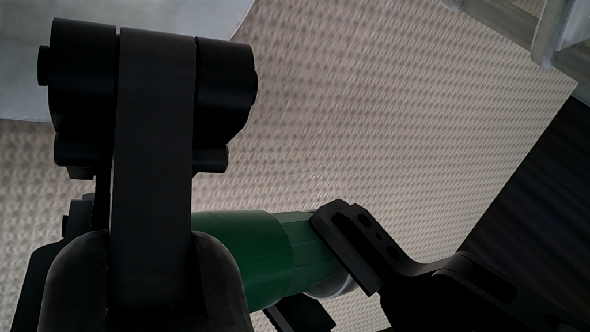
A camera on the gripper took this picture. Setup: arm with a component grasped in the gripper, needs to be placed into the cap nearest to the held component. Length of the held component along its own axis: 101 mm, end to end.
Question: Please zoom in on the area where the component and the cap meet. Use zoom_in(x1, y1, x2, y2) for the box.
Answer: zoom_in(200, 100, 400, 300)
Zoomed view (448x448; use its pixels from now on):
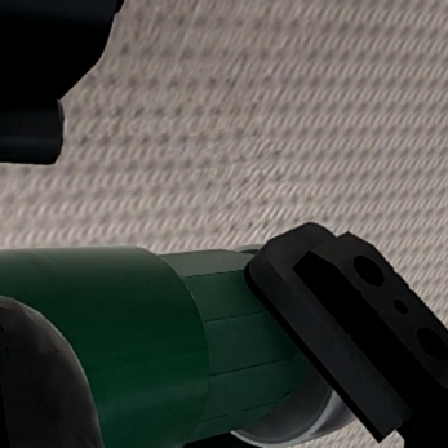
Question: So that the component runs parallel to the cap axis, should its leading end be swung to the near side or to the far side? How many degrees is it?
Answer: 0°
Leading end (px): (250, 332)
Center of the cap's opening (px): (259, 346)
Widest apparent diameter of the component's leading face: 160 px
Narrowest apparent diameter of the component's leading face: 117 px
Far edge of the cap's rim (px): (195, 358)
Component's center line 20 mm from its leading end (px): (176, 345)
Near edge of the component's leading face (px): (312, 319)
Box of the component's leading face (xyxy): [192, 253, 313, 410]
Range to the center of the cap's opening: 22.1 cm
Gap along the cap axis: 1.7 mm
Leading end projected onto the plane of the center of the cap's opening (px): (256, 331)
